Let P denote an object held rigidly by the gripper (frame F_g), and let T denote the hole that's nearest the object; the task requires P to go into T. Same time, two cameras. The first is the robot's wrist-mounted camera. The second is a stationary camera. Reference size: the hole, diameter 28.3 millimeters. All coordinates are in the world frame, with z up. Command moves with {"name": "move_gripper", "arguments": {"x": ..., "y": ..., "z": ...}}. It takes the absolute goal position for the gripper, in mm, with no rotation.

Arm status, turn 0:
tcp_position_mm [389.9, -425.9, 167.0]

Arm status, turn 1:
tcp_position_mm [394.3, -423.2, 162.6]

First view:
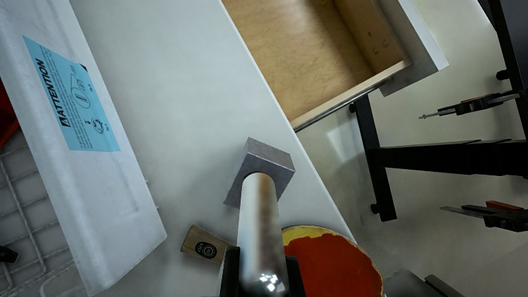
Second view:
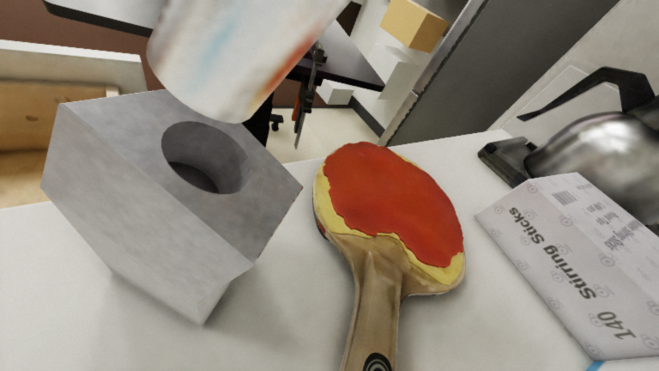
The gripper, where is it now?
[394.3, -423.2, 162.6]

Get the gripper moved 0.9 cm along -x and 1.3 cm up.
{"name": "move_gripper", "arguments": {"x": 385.3, "y": -423.2, "z": 175.6}}

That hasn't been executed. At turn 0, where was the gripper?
[389.9, -425.9, 167.0]
